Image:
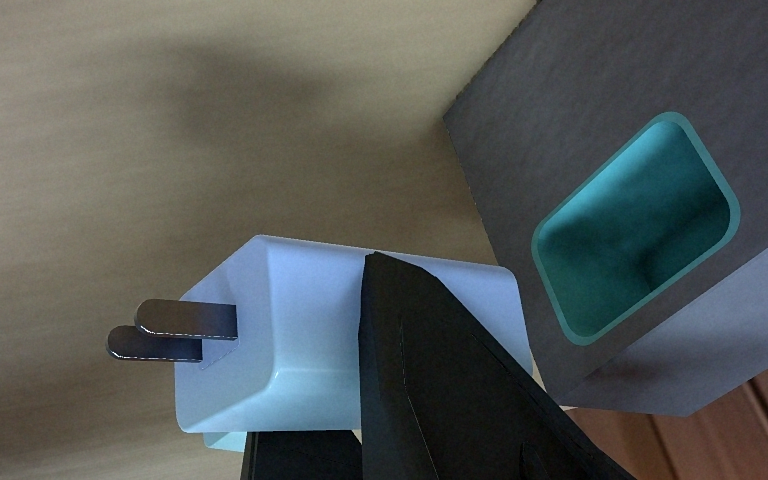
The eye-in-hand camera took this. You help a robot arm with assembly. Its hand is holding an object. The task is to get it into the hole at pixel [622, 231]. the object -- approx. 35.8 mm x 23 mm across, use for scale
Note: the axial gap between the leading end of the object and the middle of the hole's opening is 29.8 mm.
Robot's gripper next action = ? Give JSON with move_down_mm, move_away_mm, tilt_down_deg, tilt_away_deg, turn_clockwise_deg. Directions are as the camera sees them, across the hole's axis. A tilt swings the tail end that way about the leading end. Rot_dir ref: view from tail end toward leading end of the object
{"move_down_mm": -28.7, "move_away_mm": -6.7, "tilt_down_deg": -3, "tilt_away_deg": 0, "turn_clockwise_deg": -15}

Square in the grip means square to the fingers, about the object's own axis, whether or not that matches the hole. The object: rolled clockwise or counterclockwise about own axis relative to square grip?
clockwise

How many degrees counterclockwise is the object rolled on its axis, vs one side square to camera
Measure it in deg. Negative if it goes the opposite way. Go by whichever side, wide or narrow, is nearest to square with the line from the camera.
17

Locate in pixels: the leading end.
[458, 351]

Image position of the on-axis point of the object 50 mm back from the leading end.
[202, 338]

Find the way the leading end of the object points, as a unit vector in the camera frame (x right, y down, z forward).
[0.82, 0.12, 0.56]

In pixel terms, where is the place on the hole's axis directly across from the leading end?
[514, 200]

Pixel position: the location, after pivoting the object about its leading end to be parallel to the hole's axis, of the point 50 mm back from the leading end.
[204, 317]

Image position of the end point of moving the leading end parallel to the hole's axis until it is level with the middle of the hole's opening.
[569, 365]
